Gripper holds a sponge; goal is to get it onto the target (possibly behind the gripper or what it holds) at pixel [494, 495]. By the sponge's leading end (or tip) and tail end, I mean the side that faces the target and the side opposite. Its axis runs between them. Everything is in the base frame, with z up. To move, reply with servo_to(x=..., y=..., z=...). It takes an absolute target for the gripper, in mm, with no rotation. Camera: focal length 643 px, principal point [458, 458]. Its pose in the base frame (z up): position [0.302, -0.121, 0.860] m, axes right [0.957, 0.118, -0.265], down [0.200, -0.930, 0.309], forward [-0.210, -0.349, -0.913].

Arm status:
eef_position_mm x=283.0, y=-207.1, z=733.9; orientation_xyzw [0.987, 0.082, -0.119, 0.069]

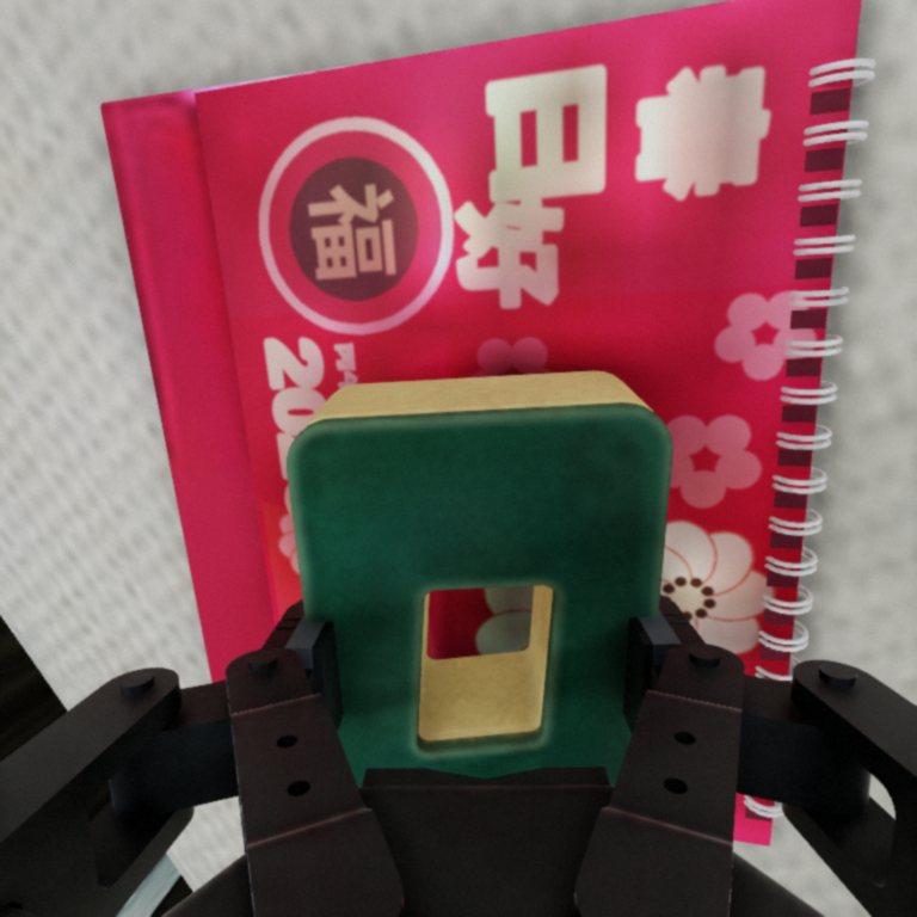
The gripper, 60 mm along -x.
servo_to(x=223.0, y=-207.1, z=733.9)
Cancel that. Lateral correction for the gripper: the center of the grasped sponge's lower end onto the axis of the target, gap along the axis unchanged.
servo_to(x=279.8, y=-187.4, z=733.9)
